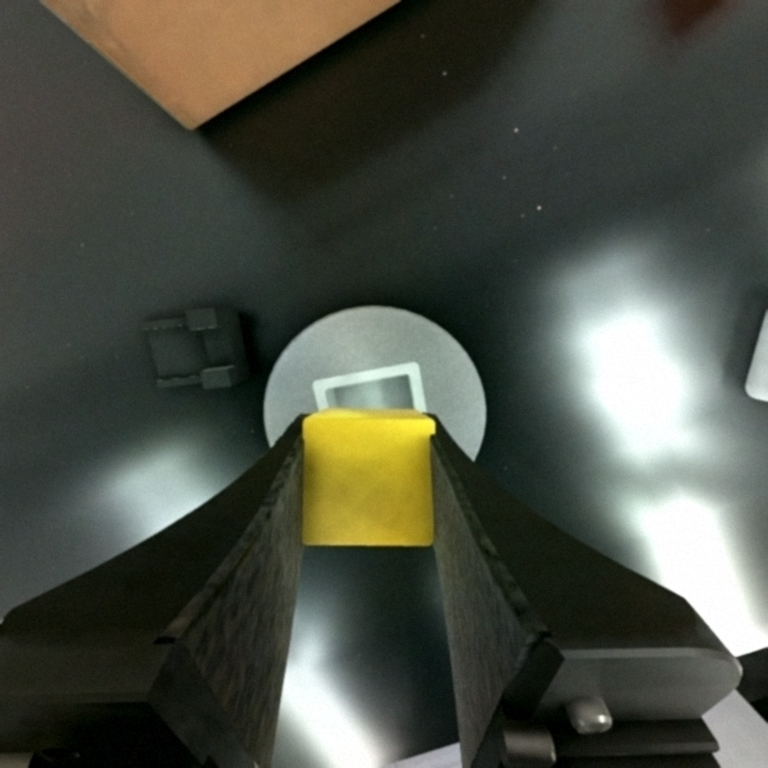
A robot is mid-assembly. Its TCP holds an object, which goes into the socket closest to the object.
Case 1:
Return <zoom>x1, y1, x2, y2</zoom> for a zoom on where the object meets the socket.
<zoom>270, 300, 490, 520</zoom>
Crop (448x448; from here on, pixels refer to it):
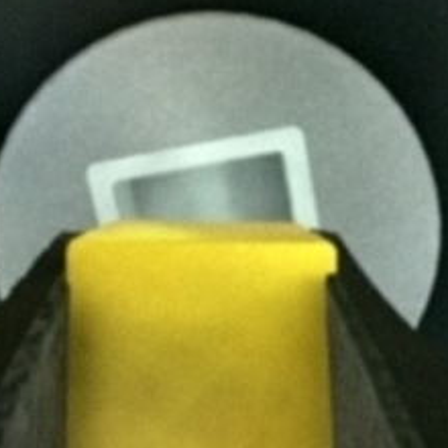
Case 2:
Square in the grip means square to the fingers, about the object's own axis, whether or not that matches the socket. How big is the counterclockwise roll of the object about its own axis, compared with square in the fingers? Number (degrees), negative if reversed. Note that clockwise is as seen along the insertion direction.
-1
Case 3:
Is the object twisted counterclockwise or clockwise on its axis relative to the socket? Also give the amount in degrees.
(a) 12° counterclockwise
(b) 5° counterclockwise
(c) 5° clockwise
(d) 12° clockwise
d
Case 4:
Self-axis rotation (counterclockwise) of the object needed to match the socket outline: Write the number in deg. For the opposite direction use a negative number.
12
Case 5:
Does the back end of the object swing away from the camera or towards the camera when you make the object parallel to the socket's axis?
Away
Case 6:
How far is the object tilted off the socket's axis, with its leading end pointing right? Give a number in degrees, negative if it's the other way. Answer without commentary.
0
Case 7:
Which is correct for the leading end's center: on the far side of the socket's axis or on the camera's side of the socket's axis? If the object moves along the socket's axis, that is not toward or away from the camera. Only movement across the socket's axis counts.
Far side
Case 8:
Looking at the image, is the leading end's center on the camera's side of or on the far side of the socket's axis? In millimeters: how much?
Far side, 4.6 mm
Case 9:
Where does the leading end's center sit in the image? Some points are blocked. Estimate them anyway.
(205, 316)
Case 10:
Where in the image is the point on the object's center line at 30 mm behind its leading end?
(200, 367)
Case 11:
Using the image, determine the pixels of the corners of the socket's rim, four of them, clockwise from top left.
(110, 181), (283, 149), (311, 306), (146, 335)
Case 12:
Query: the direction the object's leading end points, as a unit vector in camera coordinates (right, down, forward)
[-0.02, 0.00, 1.00]
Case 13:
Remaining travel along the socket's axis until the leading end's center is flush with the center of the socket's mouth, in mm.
25.9 mm
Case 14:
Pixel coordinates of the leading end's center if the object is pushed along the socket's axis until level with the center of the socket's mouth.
(210, 265)
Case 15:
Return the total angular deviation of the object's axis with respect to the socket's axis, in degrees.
12°
